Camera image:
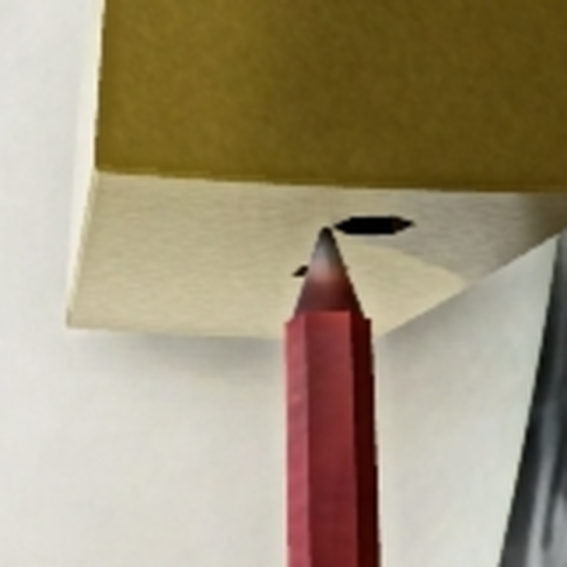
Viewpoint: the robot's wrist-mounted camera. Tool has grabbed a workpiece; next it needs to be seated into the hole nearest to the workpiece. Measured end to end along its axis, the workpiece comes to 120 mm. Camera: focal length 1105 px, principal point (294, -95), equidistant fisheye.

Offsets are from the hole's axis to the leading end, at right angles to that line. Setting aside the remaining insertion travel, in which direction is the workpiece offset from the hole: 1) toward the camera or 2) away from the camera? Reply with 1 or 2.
1

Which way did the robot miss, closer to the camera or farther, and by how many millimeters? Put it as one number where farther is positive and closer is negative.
-6.3 mm

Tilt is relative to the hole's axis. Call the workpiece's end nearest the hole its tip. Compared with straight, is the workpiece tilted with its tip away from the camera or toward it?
It's tilted with its tip away from the camera.

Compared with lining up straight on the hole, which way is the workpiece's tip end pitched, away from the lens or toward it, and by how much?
Away from the lens, 5°

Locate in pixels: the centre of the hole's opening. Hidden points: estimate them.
(373, 226)

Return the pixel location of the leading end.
(325, 225)

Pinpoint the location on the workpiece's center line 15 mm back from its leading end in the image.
(329, 370)

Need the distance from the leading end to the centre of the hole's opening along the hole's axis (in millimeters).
1.5

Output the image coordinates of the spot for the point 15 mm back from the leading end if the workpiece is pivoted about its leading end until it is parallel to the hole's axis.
(329, 372)

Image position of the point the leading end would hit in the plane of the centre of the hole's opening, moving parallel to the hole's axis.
(325, 212)
